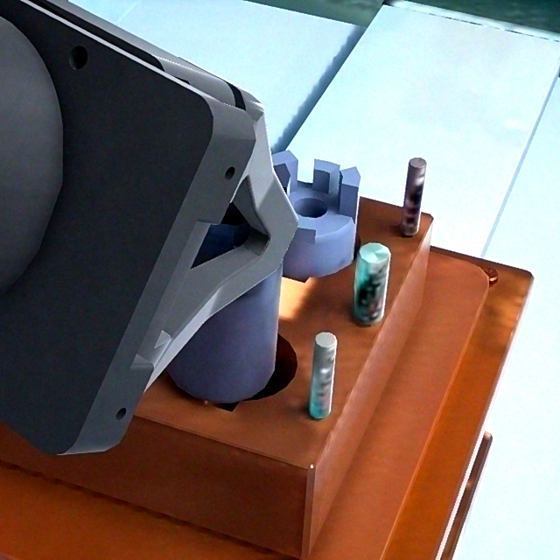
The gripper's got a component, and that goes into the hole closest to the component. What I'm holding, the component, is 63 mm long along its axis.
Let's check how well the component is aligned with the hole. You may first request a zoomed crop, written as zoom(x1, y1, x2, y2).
zoom(30, 180, 320, 470)
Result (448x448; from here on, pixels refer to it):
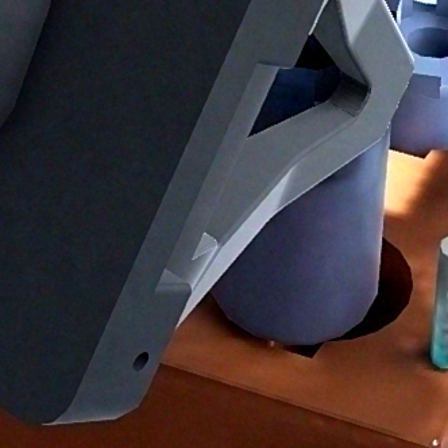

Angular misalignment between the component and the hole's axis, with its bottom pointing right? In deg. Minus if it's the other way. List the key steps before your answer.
Bottom at [293, 288]
30 mm back along its center line: [298, 155]
If it were straight, that would be at [294, 157]
The difference has a component of 4.6 px right
At about 6.11 px/mm, that's 4.6 / 6.11 = 0.8 mm
Its upper end leans asin(0.8 / 30) = 2° that way, so its bottom points left
Answer: -2

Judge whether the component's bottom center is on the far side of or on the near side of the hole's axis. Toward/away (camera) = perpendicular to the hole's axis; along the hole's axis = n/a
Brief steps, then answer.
Bottom at [293, 288], hole at [327, 288]
Gap along the axis ≈ 1.7 mm
Pushed straight in, it lands at [292, 296]
Its miss has a component of 7.7 px to the near side
Scale that way ≈ 4.04 px/mm
Offset = 7.7 / 4.04 = 1.9 mm
Answer: near side

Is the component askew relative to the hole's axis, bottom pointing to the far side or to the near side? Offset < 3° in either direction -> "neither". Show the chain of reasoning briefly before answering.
Bottom at [293, 288]
30 mm back along its center line: [298, 155]
If it were straight, that would be at [294, 157]
The difference has a component of 2.6 px to the far side
At about 3.99 px/mm, that's 2.6 / 3.99 = 0.7 mm
Its upper end leans asin(0.7 / 30) = 1° that way, so its bottom points to the near side
Answer: neither

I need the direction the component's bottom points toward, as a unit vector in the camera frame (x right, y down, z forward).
[-0.06, 0.77, 0.63]

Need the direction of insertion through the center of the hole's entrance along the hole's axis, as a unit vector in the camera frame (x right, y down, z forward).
[-0.04, 0.76, 0.65]

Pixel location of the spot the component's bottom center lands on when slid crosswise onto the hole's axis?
[327, 281]
